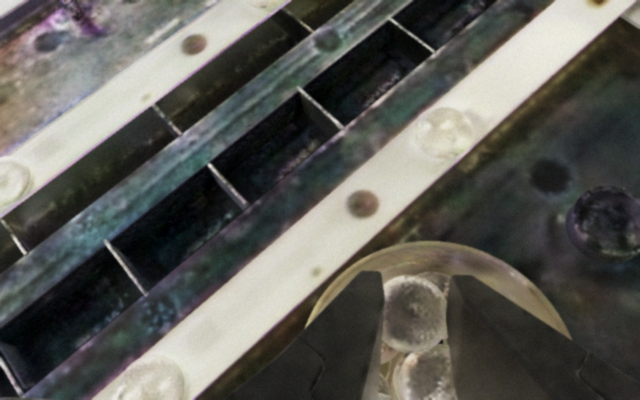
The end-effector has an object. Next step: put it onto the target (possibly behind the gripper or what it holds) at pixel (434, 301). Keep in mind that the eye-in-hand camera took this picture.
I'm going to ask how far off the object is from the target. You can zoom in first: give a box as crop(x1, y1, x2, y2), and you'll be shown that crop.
crop(280, 170, 500, 390)
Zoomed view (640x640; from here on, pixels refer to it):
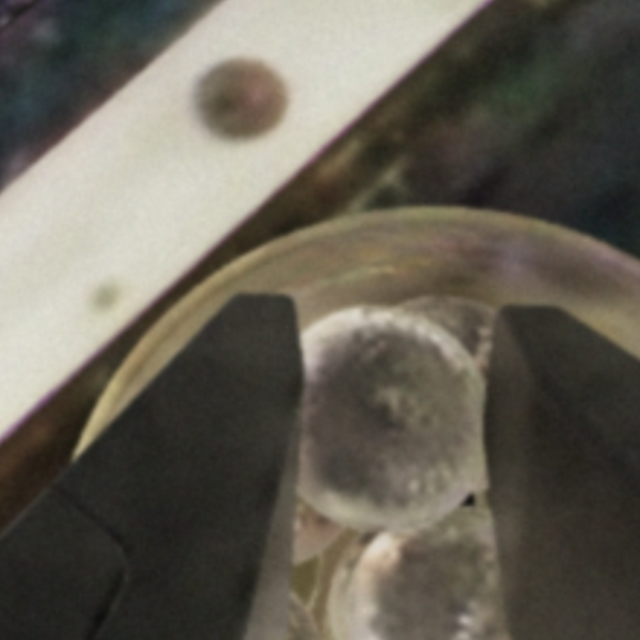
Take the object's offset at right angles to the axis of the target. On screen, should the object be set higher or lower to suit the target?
higher
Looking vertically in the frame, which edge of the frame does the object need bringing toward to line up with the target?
The top edge
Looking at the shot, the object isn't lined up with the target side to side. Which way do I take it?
Right
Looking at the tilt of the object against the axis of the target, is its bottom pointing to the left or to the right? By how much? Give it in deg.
Left, 4°
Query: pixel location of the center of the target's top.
(449, 382)
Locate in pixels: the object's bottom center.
(378, 418)
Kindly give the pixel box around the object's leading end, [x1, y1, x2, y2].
[265, 308, 491, 534]
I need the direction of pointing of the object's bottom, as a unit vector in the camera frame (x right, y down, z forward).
[0.02, 0.36, 0.93]
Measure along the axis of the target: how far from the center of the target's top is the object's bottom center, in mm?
8.5 mm
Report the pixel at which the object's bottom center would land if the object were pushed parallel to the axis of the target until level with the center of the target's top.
(371, 444)
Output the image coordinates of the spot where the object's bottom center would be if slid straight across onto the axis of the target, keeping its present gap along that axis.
(460, 352)
